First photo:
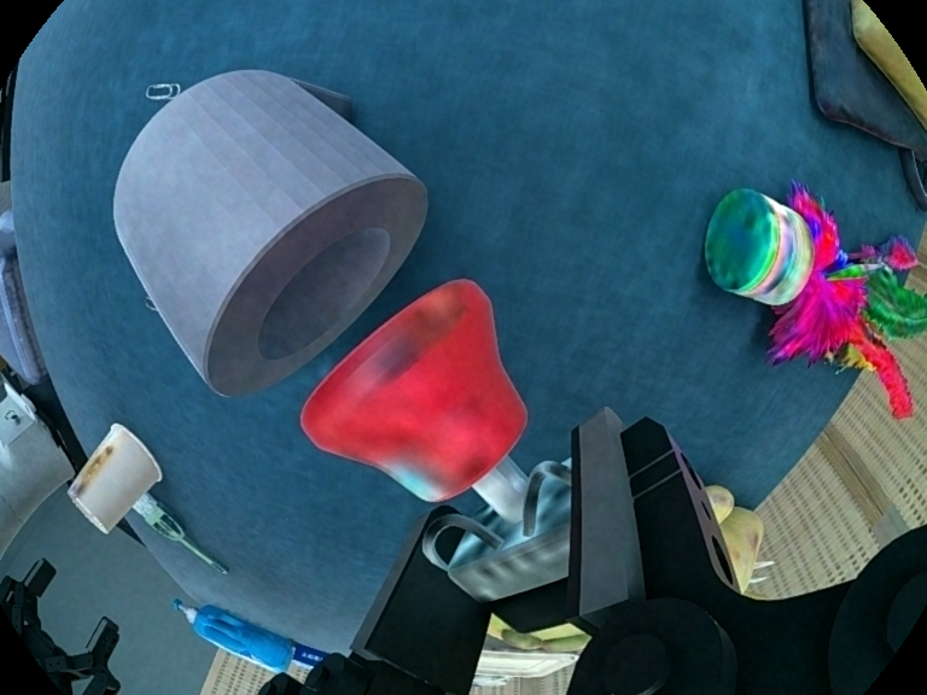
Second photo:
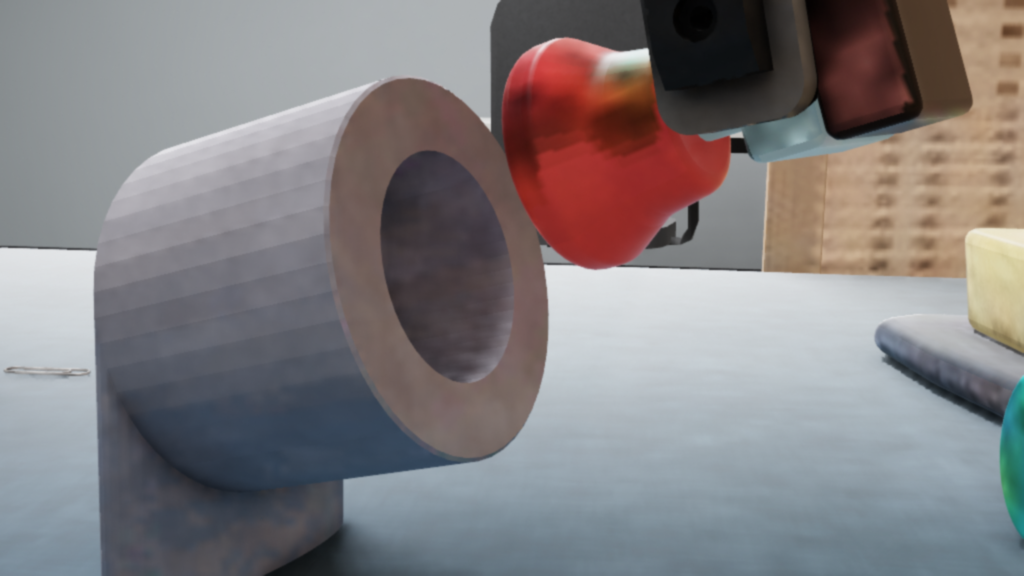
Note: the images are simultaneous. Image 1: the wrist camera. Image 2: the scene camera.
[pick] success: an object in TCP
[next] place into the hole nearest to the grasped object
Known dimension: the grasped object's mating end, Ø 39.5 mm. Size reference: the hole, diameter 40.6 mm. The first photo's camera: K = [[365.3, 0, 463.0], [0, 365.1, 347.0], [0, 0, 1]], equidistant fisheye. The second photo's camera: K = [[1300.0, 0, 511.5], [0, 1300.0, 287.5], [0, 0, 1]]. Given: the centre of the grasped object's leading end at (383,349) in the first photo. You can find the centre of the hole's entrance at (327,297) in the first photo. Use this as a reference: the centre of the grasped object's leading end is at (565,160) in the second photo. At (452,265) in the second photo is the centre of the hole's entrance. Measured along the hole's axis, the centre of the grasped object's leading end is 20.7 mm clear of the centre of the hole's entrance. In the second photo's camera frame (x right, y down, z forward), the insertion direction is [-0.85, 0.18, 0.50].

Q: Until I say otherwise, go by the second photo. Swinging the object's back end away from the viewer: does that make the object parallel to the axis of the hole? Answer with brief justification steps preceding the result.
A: If it were straight, the object would be seen about 64° from end-on
It's seen about 60° from end-on
Its back end leans 64 - 60 = 4° toward the viewer, so its leading end points away from the viewer
=> Yes
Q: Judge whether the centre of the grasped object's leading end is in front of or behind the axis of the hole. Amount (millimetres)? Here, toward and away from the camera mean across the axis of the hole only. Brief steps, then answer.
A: The second photo: leading end at (565,160), hole at (452,265)
The first photo: leading end at (383,349), hole at (327,297)
Let g be the gap along the axis, d the offset away from the second photo's camera, and s the offset downward in the second photo
s ≈ -13.0 mm
In the second photo it looks 22.9 mm out along the axis: 0.85 g + 0.53 d + 0.02 s = 22.9
In the first photo it looks -0.7 mm across the axis (down is positive): -0.8 d - 0.6 s = -0.7
Solving: g = 20.6 mm, d = 10.6 mm
=> Behind, 10.6 mm
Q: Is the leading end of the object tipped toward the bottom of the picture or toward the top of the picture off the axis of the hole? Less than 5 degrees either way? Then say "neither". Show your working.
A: Leading end at (565,160)
50 mm back along its center line: (841,70)
If it were straight, that would be at (852,85)
The difference has a component of 16.6 px toward the top of the picture
At about 6.66 px/mm, that's 16.6 / 6.66 = 2.5 mm
Its back end leans asin(2.5 / 50) = 3° that way, so its leading end points toward the bottom of the picture
=> neither
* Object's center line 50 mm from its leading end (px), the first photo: (556,541)
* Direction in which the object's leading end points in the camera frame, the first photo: [-0.65, -0.76, 0.01]
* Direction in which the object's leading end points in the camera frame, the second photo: [-0.80, 0.21, 0.56]
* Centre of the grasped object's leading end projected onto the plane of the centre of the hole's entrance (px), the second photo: (465,186)
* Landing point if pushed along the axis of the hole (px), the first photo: (309,272)
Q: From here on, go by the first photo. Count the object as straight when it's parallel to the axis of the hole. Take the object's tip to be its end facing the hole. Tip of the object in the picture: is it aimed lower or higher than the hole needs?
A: higher
